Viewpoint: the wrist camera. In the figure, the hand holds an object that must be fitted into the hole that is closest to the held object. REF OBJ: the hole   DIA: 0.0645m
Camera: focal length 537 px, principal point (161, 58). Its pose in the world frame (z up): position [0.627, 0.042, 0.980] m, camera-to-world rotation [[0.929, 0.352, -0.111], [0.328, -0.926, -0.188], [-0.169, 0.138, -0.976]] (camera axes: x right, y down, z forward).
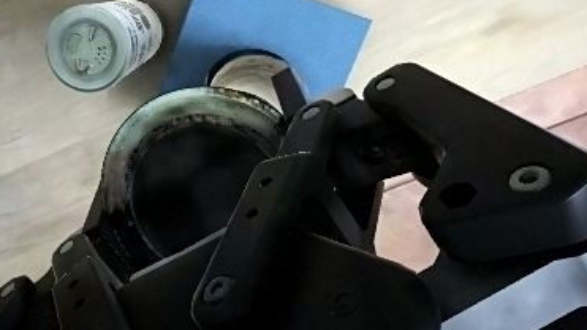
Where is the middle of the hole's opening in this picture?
(252, 97)

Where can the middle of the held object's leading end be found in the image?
(257, 103)

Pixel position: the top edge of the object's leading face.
(259, 52)

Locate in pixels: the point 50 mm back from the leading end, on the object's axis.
(251, 116)

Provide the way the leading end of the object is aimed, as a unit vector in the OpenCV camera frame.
[0.24, -0.06, 0.97]

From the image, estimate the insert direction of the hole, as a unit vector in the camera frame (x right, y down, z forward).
[0.17, -0.14, 0.98]

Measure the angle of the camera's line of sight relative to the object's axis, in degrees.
9.2°

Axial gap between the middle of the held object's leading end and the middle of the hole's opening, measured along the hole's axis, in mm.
Hard to tell from nearly end-on: probably 0 to 25 mm. A side view would help.

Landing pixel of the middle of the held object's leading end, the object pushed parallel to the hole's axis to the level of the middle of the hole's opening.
(257, 99)

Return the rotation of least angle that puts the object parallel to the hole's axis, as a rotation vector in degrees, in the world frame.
[2, 5, 0]

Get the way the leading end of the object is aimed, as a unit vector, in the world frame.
[0.09, -0.04, -0.99]

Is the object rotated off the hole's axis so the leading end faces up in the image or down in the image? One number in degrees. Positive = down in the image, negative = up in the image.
4.1

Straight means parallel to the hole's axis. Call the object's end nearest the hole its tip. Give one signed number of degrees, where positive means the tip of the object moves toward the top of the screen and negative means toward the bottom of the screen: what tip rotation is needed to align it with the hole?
4.1

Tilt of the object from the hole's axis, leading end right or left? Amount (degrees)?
right, 4.2°

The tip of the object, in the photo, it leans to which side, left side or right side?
right

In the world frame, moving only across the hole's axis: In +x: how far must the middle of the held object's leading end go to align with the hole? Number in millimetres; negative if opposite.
-4
